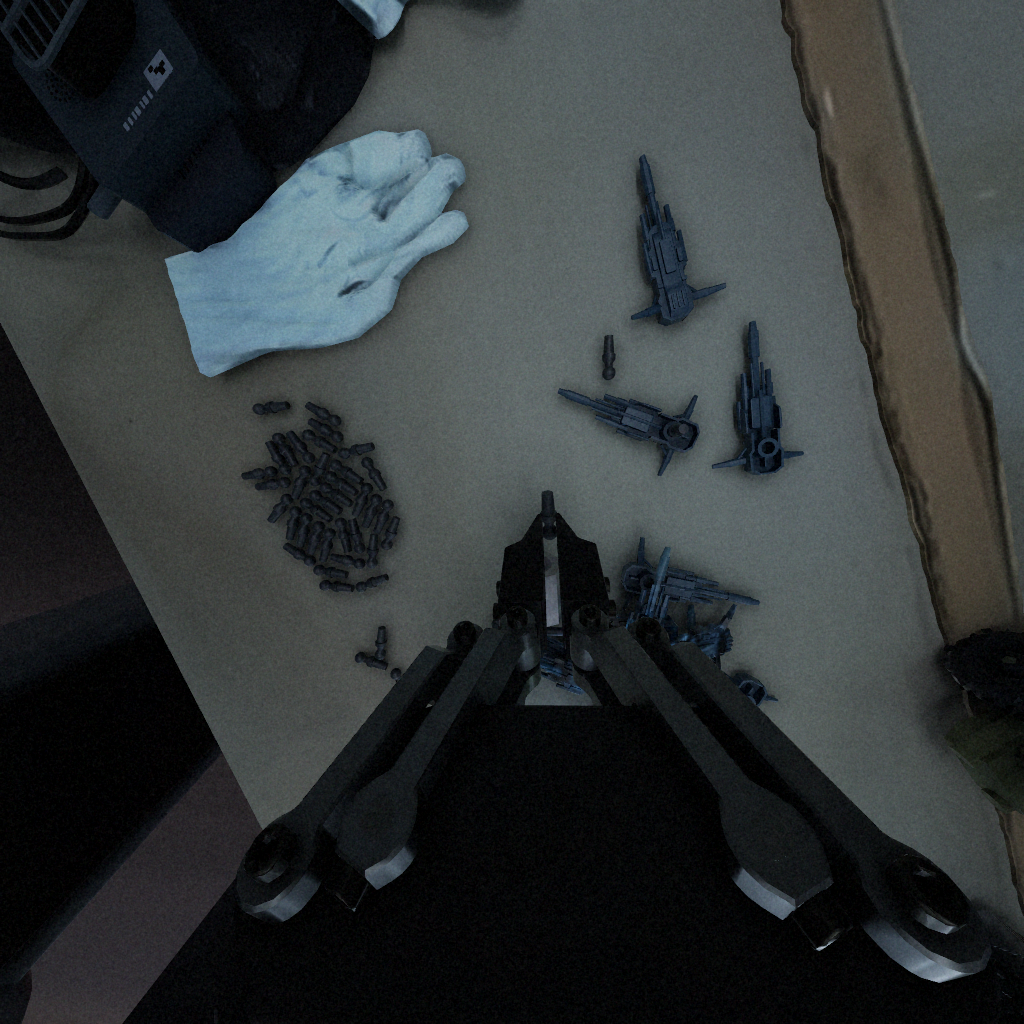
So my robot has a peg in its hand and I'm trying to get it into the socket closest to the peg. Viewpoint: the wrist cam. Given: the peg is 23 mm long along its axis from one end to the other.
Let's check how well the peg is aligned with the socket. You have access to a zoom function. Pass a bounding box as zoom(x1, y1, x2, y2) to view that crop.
zoom(480, 450, 630, 600)
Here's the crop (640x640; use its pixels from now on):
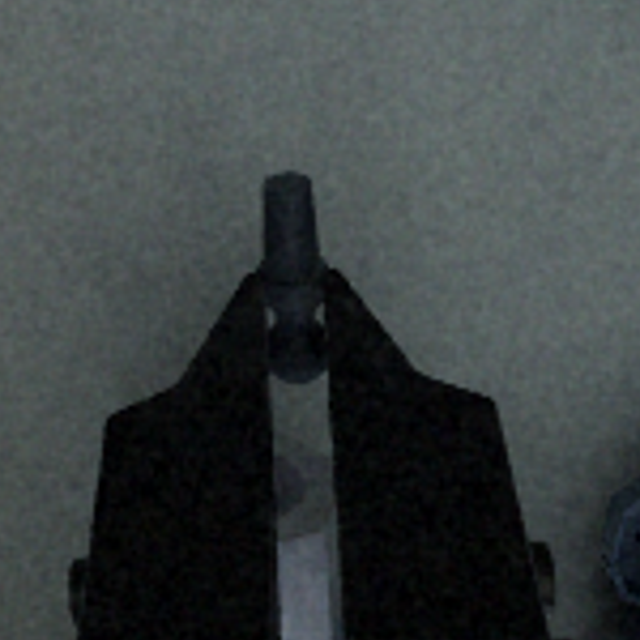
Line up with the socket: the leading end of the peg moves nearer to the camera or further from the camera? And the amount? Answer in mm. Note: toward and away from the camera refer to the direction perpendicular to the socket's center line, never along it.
further, 3 mm
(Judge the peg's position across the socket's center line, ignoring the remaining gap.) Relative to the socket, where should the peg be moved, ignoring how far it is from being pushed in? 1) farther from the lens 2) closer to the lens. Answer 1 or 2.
1
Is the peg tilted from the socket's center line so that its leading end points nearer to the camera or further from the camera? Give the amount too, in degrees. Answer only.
nearer, 1 deg
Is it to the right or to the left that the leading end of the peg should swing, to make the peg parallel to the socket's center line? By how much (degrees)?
0 deg
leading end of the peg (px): (299, 379)
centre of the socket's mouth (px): (249, 487)
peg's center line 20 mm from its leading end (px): (288, 210)
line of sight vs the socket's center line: 51 deg
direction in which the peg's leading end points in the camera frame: [0.11, 0.87, 0.49]
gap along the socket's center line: 17 mm
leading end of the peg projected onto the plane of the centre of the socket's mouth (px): (307, 503)
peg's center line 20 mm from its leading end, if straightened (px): (288, 212)
